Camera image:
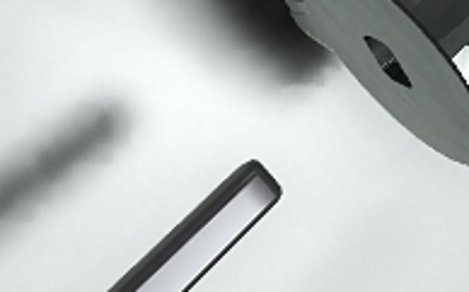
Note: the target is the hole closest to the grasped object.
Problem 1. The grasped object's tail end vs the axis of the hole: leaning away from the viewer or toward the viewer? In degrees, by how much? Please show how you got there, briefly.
If it were straight, the grasped object would be seen about 83° from end-on
It's seen about 74° from end-on
Its tail end leans 83 - 74 = 9° toward the viewer, so its leading end points away from the viewer
=> Toward, 9°
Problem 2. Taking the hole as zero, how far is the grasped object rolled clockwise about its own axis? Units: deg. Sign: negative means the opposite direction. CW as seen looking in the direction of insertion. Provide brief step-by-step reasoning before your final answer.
Across its leading end, its midline runs from (254, 156) to (283, 190)
Matched to the hole, that would run from (257, 156) to (280, 189)
So it's rolled about 14° anticlockwise
=> -14
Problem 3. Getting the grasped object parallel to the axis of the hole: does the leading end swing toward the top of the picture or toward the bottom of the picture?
Down
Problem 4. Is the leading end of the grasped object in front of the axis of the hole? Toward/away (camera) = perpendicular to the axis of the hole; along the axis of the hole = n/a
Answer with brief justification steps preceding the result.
Leading end at (269, 173), hole at (387, 61)
Gap along the axis ≈ 28.8 mm
Pushed straight in, it lands at (392, 72)
Its miss has a component of 3.6 px away from the viewer
Scale that way ≈ 1.57 px/mm
Offset = 3.6 / 1.57 = 2.3 mm
=> No
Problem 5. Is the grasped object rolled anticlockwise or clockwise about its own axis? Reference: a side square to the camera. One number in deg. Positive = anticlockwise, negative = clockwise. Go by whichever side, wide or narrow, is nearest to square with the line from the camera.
-20
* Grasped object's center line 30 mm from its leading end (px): (154, 283)
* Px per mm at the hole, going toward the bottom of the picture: 5.5
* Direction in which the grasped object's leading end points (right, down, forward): [0.72, -0.69, 0.03]
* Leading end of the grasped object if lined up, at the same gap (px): (262, 163)
